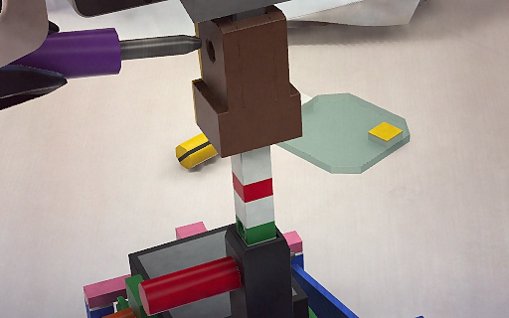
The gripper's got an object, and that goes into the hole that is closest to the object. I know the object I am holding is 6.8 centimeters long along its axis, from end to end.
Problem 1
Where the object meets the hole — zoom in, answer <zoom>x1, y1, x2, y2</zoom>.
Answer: <zoom>120, 0, 230, 110</zoom>
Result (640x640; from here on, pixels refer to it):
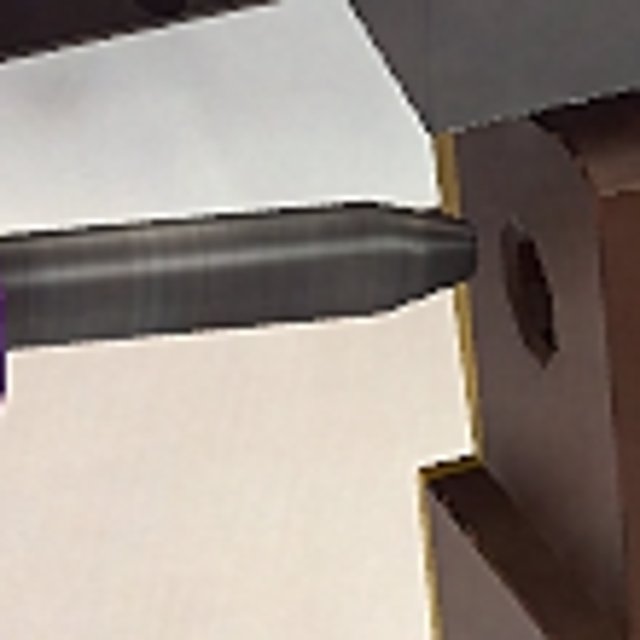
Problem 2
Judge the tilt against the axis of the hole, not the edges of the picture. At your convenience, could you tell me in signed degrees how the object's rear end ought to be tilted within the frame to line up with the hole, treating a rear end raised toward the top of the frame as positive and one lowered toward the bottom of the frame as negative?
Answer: -8°
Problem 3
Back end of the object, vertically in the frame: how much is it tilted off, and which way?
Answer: 8°, up
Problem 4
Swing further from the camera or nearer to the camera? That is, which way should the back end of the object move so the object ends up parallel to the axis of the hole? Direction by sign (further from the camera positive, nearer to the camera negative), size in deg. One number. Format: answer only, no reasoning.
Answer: -2
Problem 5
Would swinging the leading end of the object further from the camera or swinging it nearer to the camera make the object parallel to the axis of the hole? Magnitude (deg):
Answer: Further, 2°
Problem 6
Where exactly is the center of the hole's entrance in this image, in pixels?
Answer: (529, 291)
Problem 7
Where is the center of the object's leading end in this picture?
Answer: (472, 248)
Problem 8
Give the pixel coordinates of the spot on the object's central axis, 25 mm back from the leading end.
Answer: (64, 286)
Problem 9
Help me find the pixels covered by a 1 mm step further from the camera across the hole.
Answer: 4.6
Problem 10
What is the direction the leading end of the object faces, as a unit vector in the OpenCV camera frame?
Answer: [0.96, -0.12, 0.27]
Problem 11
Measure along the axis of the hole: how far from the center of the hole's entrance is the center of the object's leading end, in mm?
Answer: 2.6 mm
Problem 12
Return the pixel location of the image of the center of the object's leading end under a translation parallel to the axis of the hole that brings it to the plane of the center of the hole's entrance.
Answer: (513, 239)
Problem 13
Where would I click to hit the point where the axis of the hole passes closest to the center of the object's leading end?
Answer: (488, 301)
